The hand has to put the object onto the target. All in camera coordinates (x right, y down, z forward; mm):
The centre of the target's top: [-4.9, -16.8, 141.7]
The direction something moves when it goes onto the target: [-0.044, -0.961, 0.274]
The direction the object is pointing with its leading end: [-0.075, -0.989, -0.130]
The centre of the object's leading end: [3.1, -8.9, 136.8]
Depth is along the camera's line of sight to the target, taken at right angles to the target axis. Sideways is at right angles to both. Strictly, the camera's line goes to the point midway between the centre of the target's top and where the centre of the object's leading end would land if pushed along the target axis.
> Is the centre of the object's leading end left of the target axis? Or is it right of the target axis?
right

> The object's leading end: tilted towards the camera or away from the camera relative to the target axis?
towards

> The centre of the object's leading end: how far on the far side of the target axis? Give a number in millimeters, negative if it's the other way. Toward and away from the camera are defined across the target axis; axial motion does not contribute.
-2.5

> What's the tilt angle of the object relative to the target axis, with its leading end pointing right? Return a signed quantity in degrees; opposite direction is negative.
-2
